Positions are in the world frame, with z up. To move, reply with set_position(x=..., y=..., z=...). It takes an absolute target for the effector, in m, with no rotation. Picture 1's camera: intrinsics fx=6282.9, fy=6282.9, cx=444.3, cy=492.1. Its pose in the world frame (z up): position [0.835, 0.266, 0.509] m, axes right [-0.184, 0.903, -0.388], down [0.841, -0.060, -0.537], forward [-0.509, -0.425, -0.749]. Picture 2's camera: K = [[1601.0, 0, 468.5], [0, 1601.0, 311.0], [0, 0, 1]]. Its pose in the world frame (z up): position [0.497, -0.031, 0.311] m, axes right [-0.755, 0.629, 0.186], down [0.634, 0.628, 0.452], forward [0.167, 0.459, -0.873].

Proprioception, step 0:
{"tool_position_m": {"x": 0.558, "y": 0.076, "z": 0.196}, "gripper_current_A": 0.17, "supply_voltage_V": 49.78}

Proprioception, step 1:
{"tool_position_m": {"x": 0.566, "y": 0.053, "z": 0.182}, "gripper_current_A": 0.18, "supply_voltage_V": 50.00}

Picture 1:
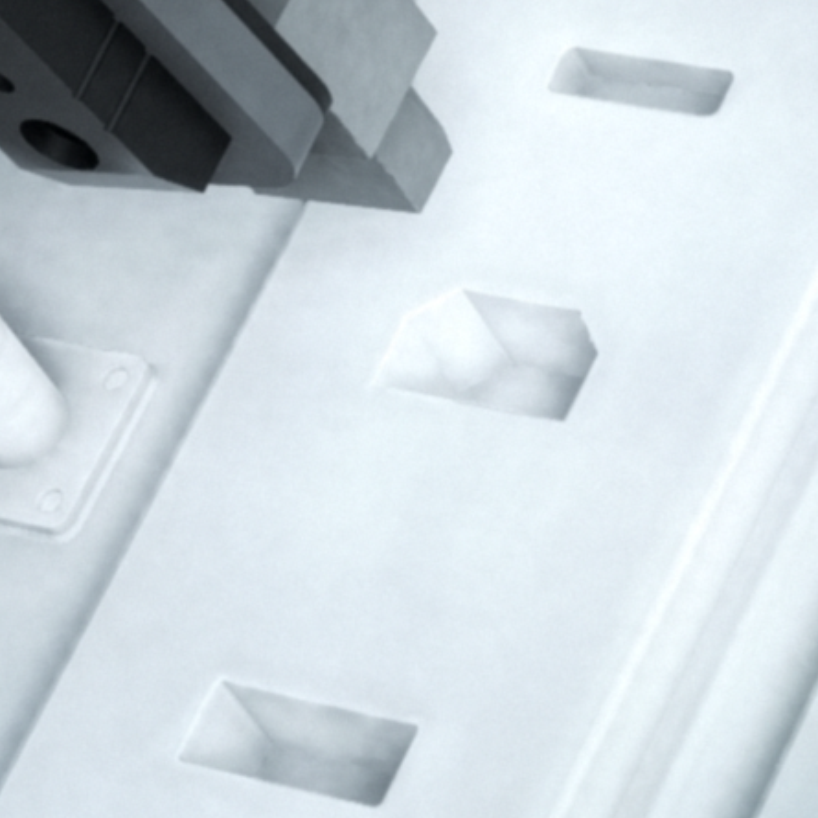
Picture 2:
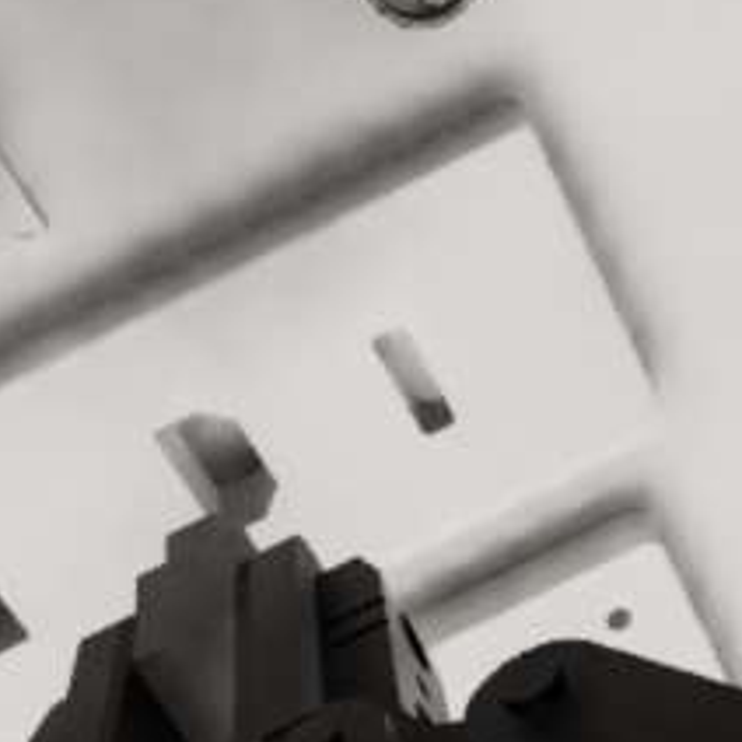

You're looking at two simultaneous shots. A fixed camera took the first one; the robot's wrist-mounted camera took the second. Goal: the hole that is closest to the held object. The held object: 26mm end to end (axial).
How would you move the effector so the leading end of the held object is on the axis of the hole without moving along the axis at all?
set_position(x=0.567, y=0.054, z=0.182)
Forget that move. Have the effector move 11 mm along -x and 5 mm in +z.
set_position(x=0.555, y=0.053, z=0.187)
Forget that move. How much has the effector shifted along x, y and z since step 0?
{"x": 0.008, "y": -0.023, "z": -0.014}
